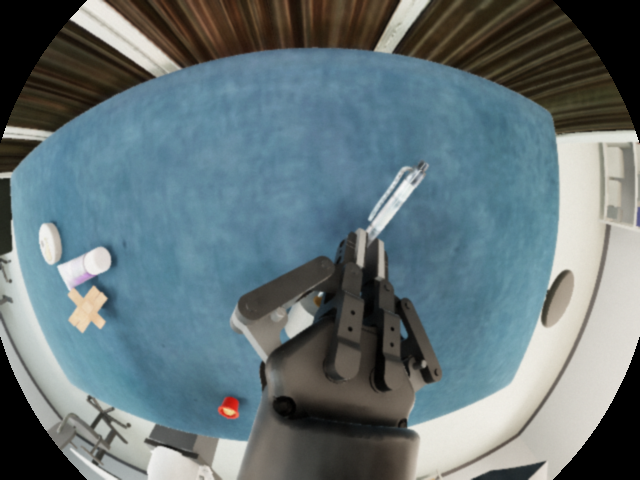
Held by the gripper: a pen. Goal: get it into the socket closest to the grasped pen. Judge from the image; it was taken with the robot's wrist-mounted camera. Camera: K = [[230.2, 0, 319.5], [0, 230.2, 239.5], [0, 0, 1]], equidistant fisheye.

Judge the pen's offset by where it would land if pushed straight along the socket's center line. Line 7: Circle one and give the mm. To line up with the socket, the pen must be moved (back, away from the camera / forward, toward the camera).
Back, away from the camera, 3 mm
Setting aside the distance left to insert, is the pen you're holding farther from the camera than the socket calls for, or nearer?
Nearer
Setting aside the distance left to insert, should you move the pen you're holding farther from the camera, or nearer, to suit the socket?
Farther
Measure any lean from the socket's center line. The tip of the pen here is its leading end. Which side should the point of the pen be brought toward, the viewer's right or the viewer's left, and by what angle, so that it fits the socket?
The viewer's right, 8°
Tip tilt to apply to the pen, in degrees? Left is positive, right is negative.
-8°
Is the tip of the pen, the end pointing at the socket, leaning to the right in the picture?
No
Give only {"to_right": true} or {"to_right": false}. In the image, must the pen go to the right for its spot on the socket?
{"to_right": true}
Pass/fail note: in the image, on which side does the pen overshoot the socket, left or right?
Left
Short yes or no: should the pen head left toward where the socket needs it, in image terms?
No
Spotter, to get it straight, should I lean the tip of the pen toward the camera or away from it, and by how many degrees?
Toward the camera, 2°
